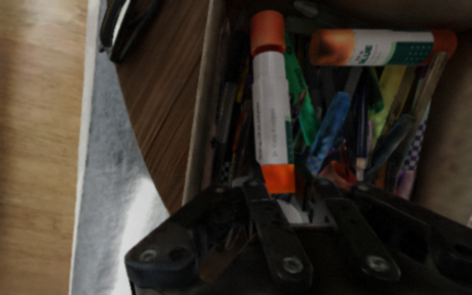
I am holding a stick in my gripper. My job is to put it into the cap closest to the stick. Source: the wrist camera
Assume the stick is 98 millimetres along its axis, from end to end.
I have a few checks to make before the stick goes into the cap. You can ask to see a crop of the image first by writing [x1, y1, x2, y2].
[150, 0, 330, 180]
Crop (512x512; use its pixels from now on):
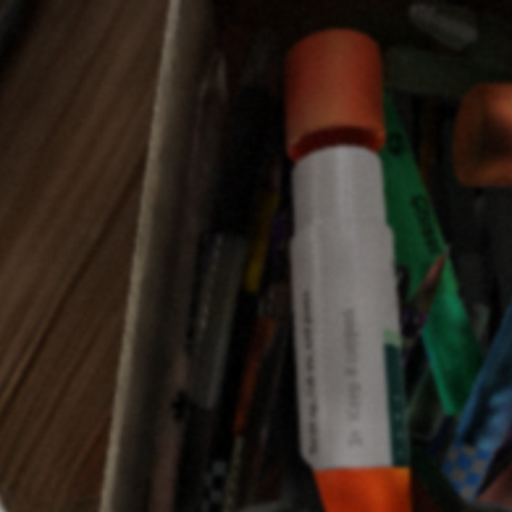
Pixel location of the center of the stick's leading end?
(336, 170)
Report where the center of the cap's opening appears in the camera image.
(335, 148)
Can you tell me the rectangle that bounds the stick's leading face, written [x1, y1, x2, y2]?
[292, 145, 381, 192]
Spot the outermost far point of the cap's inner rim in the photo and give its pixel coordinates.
(336, 166)
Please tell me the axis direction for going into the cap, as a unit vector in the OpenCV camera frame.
[-0.04, -1.00, 0.04]
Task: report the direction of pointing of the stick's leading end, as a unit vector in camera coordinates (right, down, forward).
[-0.04, -0.99, 0.14]
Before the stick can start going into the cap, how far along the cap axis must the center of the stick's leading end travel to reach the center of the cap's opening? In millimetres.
7.5 mm
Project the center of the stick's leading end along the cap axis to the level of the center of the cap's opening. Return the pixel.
(335, 142)
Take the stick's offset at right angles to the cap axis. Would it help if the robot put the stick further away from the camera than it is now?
Yes
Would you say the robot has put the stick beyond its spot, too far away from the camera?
No
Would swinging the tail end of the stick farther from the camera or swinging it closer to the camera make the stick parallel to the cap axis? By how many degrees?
farther, 6 degrees
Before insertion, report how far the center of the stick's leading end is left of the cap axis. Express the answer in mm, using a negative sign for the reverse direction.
0.0
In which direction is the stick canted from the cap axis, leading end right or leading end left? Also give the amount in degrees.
left, 1 degree
